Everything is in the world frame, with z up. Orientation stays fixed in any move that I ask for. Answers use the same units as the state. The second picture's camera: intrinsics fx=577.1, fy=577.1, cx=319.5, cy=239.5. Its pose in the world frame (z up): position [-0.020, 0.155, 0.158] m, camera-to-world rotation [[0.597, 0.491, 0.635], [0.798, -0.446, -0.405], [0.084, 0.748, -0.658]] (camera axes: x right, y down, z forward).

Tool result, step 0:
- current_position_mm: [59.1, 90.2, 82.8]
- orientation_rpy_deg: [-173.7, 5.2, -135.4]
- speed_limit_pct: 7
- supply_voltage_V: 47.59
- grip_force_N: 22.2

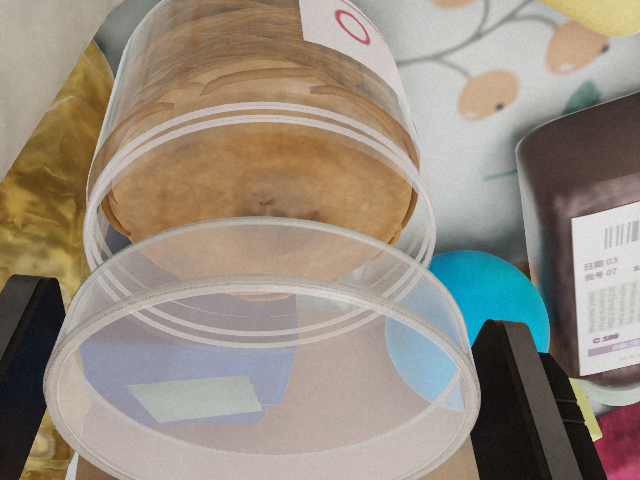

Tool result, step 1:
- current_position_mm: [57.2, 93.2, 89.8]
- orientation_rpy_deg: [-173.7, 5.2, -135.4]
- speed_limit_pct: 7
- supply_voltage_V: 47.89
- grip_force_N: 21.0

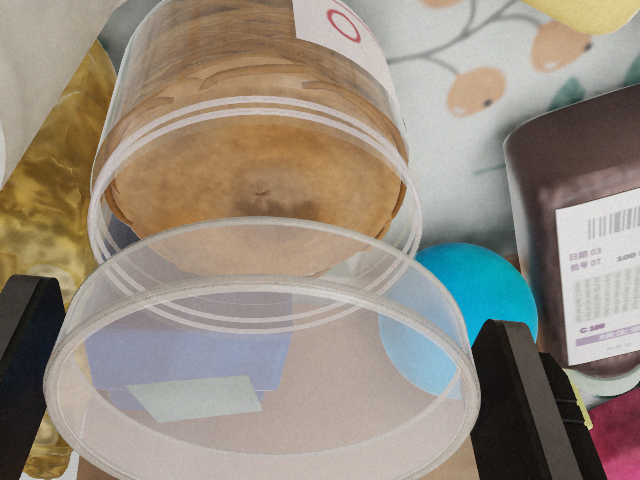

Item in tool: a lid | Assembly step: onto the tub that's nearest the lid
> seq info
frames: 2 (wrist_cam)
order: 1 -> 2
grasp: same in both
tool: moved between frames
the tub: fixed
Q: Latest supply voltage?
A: 47.89 V
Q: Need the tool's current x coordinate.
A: 57.2
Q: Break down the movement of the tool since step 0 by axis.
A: [-1.9, 3.0, 7.0]
